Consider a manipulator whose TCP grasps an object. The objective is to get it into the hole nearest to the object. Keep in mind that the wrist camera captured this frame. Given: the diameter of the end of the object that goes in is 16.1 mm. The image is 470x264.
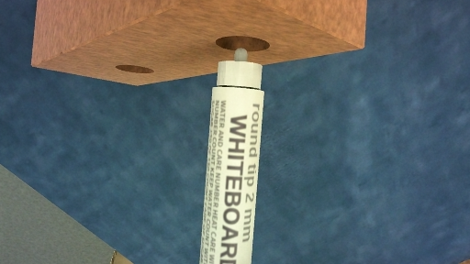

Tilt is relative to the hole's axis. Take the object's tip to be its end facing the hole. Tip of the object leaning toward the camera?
Yes
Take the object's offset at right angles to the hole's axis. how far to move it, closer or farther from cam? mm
farther, 3 mm
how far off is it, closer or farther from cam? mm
closer, 3 mm
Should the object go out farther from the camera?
Yes
